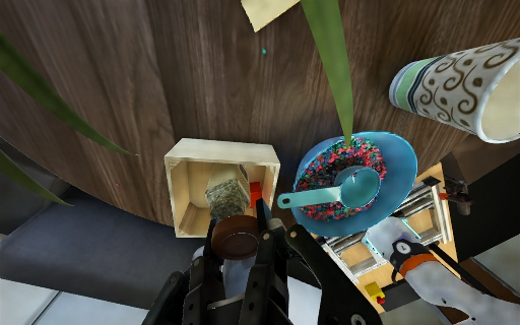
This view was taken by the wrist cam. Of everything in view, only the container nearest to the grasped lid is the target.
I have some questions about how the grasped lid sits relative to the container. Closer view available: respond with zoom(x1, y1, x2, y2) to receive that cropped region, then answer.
zoom(180, 180, 300, 300)
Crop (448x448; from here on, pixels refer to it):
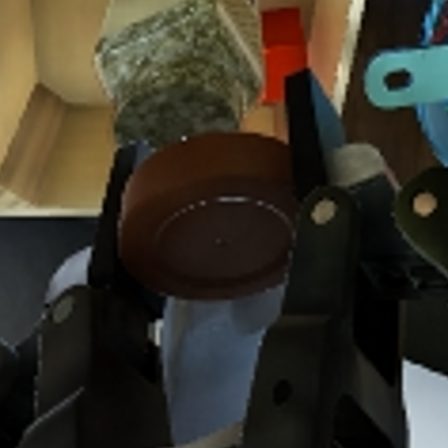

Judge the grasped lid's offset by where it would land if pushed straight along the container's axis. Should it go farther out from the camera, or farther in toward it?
Farther out from the camera, 9 mm.

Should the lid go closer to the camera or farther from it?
Farther

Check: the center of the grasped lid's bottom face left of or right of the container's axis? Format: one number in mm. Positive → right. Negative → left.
12

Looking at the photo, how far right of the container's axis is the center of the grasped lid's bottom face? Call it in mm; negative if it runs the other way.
12

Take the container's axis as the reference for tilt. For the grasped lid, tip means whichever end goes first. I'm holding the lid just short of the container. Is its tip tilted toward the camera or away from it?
Toward the camera.

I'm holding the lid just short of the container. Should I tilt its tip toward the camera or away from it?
Away from the camera.
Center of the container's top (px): [176, 136]
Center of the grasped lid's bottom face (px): [223, 198]
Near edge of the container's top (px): [178, 83]
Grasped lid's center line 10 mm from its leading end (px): [223, 238]
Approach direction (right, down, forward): [-0.10, -0.46, 0.88]
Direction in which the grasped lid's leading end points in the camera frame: [-0.12, -0.51, 0.85]
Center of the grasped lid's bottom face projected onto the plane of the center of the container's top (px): [223, 111]
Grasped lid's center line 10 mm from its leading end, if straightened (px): [222, 237]
